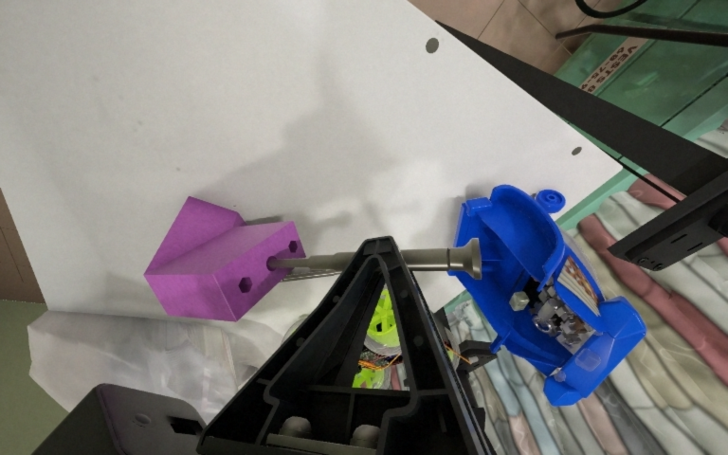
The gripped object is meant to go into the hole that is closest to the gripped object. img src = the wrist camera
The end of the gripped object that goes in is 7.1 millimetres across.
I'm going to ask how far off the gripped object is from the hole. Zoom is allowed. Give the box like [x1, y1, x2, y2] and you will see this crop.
[220, 210, 320, 310]
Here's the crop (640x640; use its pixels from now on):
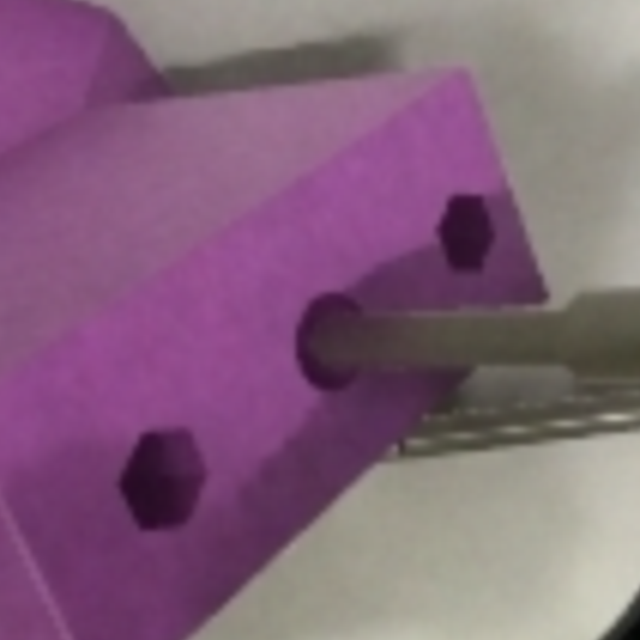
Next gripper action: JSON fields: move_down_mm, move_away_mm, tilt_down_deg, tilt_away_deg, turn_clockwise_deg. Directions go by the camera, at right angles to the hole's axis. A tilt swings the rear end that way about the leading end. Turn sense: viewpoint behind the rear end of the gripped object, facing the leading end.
{"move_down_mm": 0.0, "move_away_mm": 4.9, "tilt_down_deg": 0, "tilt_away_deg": 1, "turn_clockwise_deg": 0}
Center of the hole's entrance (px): (332, 341)
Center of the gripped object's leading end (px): (305, 342)
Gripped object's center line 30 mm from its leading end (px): (597, 335)
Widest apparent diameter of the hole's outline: 101 px
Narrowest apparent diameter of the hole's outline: 72 px
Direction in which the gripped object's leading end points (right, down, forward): [-0.90, 0.08, 0.43]
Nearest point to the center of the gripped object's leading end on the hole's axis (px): (348, 341)
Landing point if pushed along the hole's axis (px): (290, 342)
